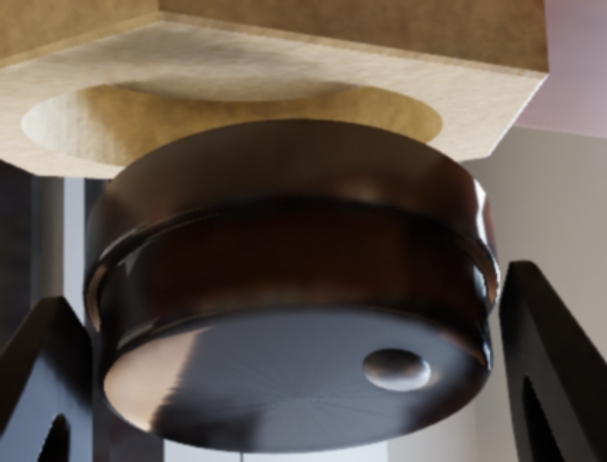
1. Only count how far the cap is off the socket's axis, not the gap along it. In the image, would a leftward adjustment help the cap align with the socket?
Yes
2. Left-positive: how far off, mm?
-8.0 mm
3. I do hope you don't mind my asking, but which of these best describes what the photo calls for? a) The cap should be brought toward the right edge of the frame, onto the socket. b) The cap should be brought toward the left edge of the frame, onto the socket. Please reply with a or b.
b
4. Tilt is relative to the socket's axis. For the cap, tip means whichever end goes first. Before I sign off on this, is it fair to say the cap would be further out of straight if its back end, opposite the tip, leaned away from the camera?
No
